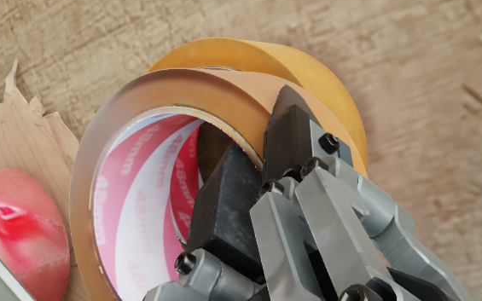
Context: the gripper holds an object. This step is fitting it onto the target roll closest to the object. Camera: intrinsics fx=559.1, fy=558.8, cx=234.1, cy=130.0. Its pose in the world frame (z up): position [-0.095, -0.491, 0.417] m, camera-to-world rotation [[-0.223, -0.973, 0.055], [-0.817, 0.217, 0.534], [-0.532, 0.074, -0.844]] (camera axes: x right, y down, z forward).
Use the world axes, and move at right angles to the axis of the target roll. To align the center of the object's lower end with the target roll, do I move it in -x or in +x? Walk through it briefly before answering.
Move down in the image ≈ -19.1 mm, along [-1.00, -0.07, 0.00]
Move away from the camera ≈ 12.5 mm, along [-0.07, 1.00, 0.00]
x: -19.1 × -1.0 + 12.5 × -0.07 = 18.2 mm
Final answer: +x
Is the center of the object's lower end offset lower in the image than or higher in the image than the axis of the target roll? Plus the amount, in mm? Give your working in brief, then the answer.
Leading end at [244, 205], target roll at [212, 165]
Gap along the axis ≈ 3.8 mm
Pushed straight on, it lands at [249, 203]
Its miss has a component of 47.5 px down in the image
Scale that way ≈ 2.48 px/mm
Offset = 47.5 / 2.48 = 19.2 mm
Final answer: 19.2 mm lower
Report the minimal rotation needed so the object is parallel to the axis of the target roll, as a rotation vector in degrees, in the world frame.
[1, -1, 0]
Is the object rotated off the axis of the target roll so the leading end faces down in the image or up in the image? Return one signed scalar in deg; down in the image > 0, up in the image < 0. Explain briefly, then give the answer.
Leading end at [244, 205]
30 mm back along its center line: [198, 220]
If it were straight, that would be at [199, 221]
The difference has a component of 1.6 px up in the image
At about 2.92 px/mm, that's 1.6 / 2.92 = 0.5 mm
Its tail end leans asin(0.5 / 30) = 1° that way, so its leading end points down in the image
Final answer: 1
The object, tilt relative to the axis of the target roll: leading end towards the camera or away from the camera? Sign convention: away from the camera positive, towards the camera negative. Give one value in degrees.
-1
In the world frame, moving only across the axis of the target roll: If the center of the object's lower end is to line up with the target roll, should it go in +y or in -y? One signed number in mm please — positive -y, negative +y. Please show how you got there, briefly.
Move down in the image ≈ -19.1 mm, along [-1.00, -0.07, 0.00]
Move away from the camera ≈ 12.5 mm, along [-0.07, 1.00, 0.00]
y: -19.1 × -0.07 + 12.5 × 1.0 = 13.8 mm
Final answer: -13.8
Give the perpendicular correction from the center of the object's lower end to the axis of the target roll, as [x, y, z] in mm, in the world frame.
[18.2, 13.7, 0.0]
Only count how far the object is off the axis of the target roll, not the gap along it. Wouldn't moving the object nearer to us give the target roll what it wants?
No
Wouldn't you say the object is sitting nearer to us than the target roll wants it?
Yes
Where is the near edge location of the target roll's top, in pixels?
[324, 129]
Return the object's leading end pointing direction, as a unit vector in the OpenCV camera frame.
[0.54, -0.06, 0.84]
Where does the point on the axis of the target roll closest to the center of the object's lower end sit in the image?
[206, 166]
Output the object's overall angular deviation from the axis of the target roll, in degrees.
1
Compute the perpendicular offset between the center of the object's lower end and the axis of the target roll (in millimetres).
22.8
